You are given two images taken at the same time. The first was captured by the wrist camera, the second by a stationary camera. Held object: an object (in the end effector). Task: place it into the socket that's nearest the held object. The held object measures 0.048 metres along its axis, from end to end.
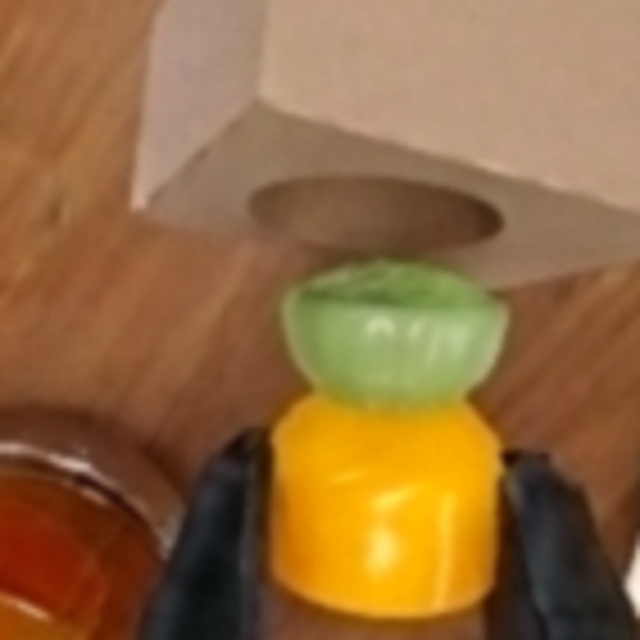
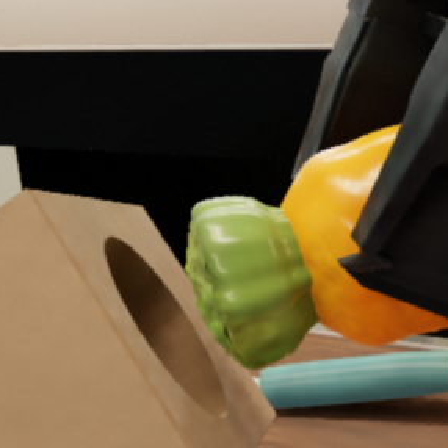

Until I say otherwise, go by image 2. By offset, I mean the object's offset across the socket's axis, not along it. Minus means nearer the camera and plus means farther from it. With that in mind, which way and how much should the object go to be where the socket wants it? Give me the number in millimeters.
-4.1 mm
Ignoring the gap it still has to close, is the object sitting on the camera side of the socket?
No
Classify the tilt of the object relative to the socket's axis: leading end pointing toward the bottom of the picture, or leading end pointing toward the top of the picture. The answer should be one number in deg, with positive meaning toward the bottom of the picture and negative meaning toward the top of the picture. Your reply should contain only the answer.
-18
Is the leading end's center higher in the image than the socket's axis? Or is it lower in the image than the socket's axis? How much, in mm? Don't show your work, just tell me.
2.3 mm higher
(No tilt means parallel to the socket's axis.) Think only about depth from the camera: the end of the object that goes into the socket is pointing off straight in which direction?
Toward the camera
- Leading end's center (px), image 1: (401, 262)
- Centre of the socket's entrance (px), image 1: (373, 219)
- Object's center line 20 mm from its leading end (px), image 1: (390, 393)
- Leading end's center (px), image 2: (192, 293)
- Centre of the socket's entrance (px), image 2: (167, 324)
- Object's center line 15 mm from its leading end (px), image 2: (271, 271)
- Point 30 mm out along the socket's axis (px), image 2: (308, 233)
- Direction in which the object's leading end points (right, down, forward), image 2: [-0.96, 0.27, 0.11]
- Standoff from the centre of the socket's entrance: 6.2 mm
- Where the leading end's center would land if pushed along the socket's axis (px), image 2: (164, 311)
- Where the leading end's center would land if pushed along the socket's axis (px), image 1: (404, 221)
